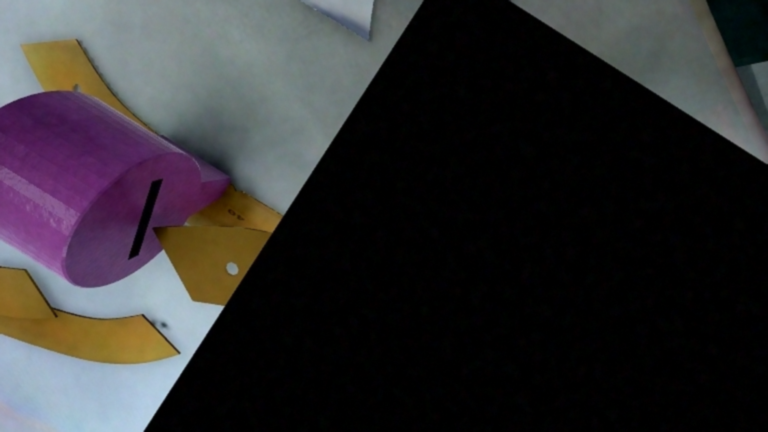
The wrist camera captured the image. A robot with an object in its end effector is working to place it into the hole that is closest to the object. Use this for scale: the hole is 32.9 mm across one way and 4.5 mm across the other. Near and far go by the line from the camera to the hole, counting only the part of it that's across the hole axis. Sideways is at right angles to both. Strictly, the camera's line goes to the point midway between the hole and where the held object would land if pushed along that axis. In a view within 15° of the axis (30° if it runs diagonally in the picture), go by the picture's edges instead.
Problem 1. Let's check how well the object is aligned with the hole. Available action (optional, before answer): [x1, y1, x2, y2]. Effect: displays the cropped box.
[80, 150, 260, 330]
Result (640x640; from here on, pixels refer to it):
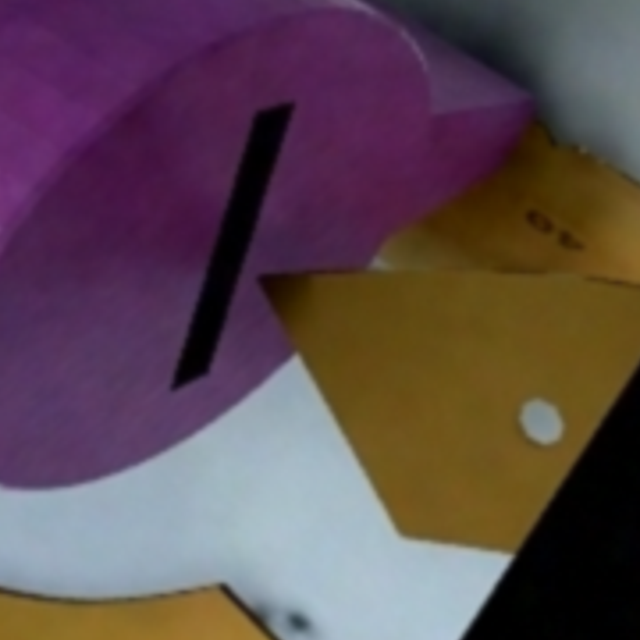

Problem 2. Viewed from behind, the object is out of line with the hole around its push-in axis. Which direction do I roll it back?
Counterclockwise

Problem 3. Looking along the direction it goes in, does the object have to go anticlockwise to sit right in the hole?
Yes

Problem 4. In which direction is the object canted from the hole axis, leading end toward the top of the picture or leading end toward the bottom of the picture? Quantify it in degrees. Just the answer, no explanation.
up, 1 degree

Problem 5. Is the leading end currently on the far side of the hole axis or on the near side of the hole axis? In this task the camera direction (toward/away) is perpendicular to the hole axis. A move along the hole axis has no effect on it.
far side

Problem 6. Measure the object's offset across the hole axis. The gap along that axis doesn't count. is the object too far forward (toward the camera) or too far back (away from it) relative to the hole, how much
too far back, 4 mm

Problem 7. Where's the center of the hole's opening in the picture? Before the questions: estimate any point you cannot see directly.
[230, 252]

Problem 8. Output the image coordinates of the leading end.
[260, 275]

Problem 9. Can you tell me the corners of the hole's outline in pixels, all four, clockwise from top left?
[256, 111], [295, 100], [207, 374], [169, 393]

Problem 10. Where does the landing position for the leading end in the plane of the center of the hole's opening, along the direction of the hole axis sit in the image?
[245, 266]
